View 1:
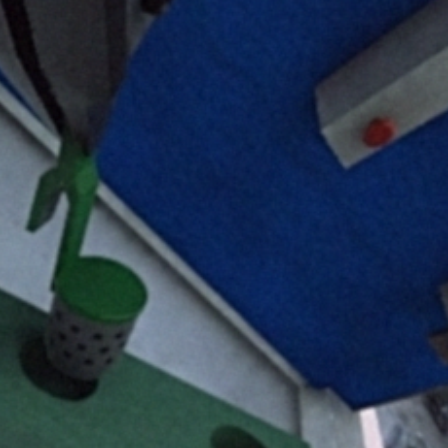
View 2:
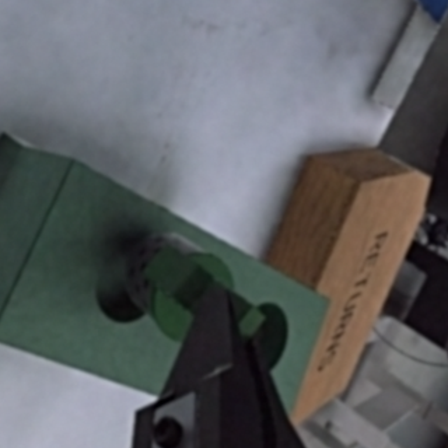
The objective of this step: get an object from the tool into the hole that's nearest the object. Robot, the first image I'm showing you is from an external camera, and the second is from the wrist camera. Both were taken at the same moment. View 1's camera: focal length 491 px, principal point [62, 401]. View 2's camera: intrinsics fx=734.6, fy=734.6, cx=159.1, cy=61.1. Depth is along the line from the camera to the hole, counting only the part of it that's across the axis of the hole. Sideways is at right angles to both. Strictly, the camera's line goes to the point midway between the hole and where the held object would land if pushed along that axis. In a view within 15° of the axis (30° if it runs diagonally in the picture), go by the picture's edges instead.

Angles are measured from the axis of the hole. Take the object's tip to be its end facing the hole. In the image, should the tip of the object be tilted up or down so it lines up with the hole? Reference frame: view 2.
down
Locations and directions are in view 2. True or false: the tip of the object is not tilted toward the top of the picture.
False
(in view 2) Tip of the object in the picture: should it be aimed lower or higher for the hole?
lower
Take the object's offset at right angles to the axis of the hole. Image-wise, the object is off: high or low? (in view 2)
High
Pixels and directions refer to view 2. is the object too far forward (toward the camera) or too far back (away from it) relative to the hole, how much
too far back, 4.3 mm
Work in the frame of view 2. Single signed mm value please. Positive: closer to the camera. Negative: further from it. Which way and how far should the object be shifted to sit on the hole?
4.3
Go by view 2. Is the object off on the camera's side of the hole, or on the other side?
the other side
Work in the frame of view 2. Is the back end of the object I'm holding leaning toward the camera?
Yes.
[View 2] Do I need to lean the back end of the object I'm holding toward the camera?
No.
